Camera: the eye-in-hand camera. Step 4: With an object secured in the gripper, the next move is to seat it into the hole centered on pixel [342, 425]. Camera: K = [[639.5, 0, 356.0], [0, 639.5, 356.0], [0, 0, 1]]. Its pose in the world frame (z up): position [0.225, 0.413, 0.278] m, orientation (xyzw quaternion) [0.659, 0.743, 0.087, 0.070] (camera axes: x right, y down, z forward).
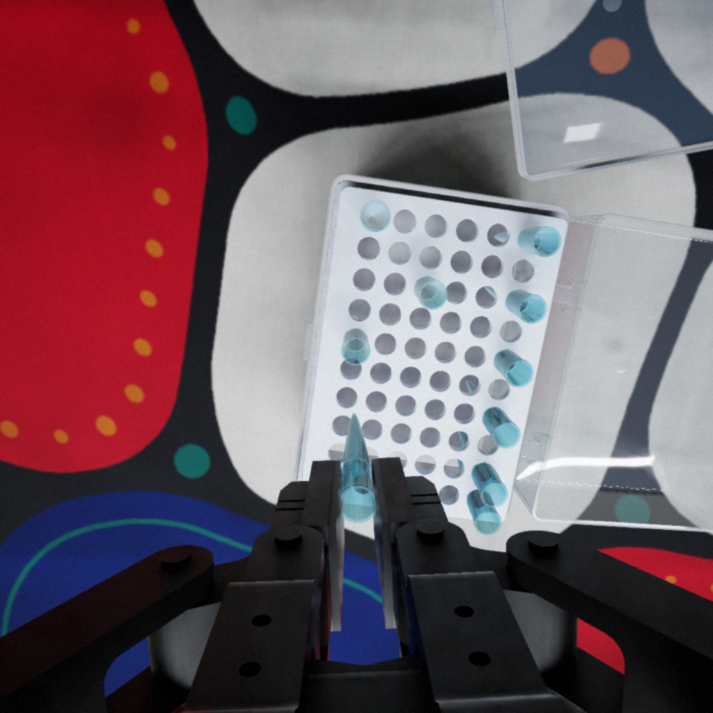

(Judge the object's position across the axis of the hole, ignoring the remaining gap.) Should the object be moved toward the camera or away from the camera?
away from the camera
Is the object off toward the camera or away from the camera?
toward the camera
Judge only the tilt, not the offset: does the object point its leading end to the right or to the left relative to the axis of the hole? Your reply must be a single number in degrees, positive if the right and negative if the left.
0
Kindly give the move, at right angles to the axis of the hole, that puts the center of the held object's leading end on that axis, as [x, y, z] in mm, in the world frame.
[8.3, -3.0, 0.0]
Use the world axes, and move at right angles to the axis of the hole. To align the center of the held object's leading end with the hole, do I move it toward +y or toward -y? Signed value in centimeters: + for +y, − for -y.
-0.30
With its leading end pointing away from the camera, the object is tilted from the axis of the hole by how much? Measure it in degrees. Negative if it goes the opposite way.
2
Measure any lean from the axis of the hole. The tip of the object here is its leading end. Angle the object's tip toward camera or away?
toward
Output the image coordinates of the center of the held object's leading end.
[354, 415]
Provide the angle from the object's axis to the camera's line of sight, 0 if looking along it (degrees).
16°
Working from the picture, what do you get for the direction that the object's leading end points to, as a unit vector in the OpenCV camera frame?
[-0.02, -0.19, 0.98]
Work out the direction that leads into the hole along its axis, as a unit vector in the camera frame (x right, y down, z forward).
[-0.01, -0.22, 0.98]
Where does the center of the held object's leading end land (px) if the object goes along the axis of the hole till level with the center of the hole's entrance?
[353, 404]
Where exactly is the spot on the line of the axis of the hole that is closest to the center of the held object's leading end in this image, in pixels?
[342, 437]
